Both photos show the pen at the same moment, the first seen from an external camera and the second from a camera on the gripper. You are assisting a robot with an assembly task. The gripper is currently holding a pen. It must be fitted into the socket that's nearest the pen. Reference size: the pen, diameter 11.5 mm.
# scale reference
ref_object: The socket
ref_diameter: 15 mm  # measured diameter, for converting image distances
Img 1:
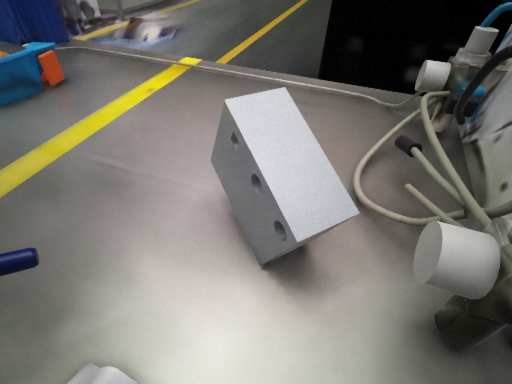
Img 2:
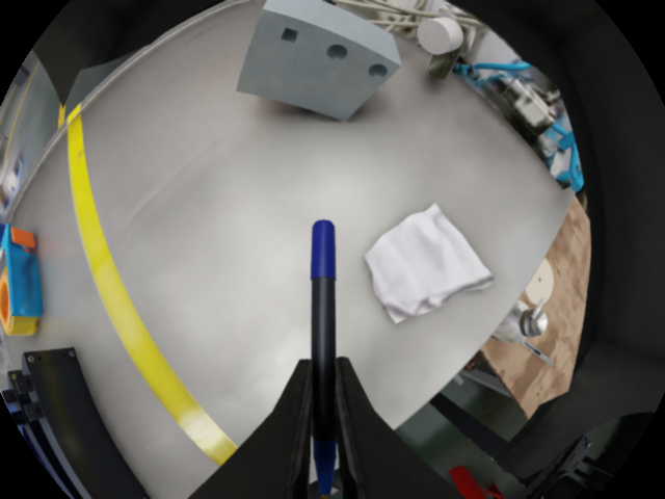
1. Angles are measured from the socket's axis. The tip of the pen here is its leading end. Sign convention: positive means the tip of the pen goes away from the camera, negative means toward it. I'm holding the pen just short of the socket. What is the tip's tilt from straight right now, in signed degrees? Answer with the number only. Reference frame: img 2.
11

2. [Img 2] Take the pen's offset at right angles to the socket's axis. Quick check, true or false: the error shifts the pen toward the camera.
False

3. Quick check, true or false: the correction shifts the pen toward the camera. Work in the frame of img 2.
True

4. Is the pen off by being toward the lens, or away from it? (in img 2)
Away from the lens, 3.3 mm.

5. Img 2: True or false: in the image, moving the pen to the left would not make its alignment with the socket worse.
False

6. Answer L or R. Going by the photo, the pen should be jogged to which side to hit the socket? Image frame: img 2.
R

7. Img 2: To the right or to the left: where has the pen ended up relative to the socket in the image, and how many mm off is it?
To the left, 6.6 mm
